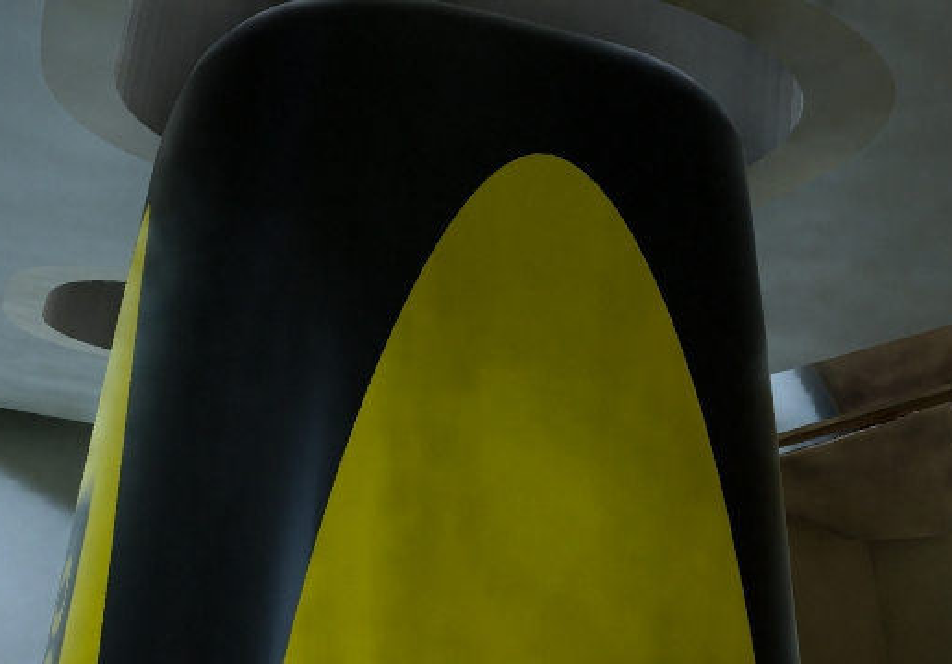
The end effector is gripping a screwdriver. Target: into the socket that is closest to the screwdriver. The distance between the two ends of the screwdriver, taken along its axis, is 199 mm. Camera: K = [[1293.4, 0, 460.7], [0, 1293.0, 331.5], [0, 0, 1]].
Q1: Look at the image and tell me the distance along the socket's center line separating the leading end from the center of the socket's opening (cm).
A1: 0.0 cm
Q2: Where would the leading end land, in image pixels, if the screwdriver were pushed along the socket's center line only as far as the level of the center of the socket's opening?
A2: (443, 93)
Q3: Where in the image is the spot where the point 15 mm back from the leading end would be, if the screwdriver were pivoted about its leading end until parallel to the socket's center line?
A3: (394, 453)
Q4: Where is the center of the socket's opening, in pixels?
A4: (440, 113)
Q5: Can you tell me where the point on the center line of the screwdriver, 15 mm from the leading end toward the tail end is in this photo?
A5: (420, 453)
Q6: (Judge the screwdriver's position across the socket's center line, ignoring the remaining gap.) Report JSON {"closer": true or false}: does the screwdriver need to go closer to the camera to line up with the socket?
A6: {"closer": false}
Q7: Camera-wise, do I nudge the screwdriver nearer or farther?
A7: farther
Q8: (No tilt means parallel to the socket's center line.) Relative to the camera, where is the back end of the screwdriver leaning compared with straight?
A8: Toward the camera
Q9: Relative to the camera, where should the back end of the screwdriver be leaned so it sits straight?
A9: Away from the camera
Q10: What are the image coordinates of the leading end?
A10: (443, 97)
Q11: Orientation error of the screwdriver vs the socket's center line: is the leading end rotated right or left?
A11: left
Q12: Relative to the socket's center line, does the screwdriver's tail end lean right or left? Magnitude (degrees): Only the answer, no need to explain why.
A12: right, 4 degrees
